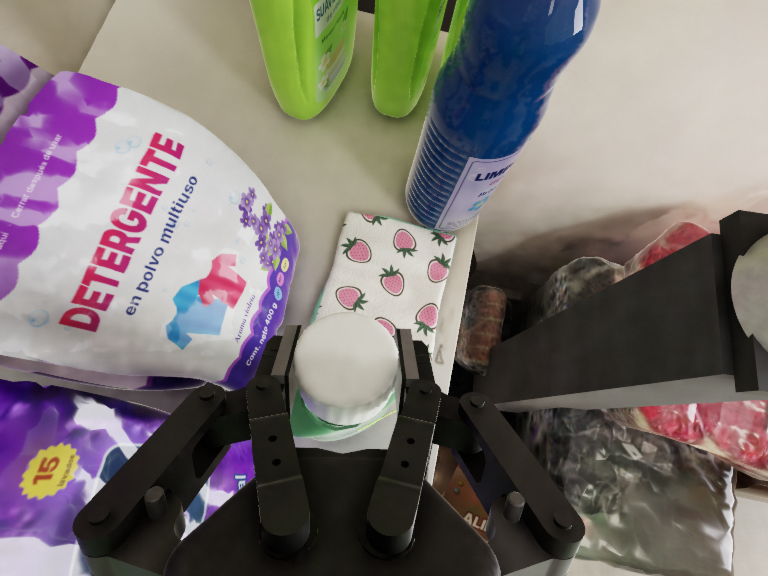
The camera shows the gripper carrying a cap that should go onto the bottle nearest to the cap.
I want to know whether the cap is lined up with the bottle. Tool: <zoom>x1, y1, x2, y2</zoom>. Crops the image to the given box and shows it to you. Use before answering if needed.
<zoom>280, 290, 440, 450</zoom>
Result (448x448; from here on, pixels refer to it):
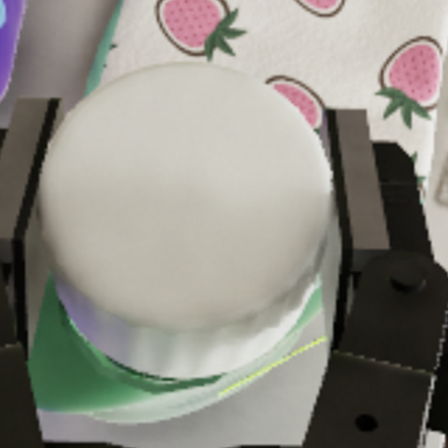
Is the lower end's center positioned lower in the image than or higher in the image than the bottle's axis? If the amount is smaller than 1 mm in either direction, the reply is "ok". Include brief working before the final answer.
Lower end at (185, 251), bottle at (166, 276)
Gap along the axis ≈ 5.2 mm
Pushed straight on, it lands at (186, 254)
Its miss has a component of 22.9 px toward the top of the picture
Scale that way ≈ 6.07 px/mm
Offset = 22.9 / 6.07 = 3.8 mm
Answer: higher
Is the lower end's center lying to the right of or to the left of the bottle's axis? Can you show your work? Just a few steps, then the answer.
Lower end at (185, 251), bottle at (166, 276)
Gap along the axis ≈ 5.2 mm
Pushed straight on, it lands at (186, 254)
Its miss has a component of 18.5 px to the right
Scale that way ≈ 5.98 px/mm
Offset = 18.5 / 5.98 = 3.1 mm
Answer: right
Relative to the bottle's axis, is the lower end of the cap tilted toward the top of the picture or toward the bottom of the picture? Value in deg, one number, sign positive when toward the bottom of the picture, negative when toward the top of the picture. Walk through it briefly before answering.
Lower end at (185, 251)
30 mm back along its center line: (188, 195)
If it were straight, that would be at (185, 232)
The difference has a component of 37.0 px toward the top of the picture
At about 7.04 px/mm, that's 37.0 / 7.04 = 5.3 mm
Its rear end leans asin(5.3 / 30) = 10° that way, so its lower end points toward the bottom of the picture
Answer: 10
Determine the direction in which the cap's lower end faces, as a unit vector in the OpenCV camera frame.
[-0.08, 0.44, 0.89]
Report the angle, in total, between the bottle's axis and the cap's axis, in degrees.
10
